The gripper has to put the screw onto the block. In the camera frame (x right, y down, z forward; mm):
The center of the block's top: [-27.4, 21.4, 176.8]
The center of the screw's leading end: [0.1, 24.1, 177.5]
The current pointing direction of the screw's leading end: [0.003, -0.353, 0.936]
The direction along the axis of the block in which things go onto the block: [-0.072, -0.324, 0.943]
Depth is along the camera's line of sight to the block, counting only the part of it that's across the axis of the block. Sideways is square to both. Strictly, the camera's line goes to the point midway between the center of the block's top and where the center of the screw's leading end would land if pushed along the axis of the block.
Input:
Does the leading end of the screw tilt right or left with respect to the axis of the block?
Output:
right
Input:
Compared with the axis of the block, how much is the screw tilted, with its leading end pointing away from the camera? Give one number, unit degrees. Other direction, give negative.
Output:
-2
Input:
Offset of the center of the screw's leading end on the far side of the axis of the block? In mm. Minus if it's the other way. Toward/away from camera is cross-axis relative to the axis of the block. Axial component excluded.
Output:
2
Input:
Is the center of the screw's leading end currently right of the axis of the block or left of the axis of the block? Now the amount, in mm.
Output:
27 mm right
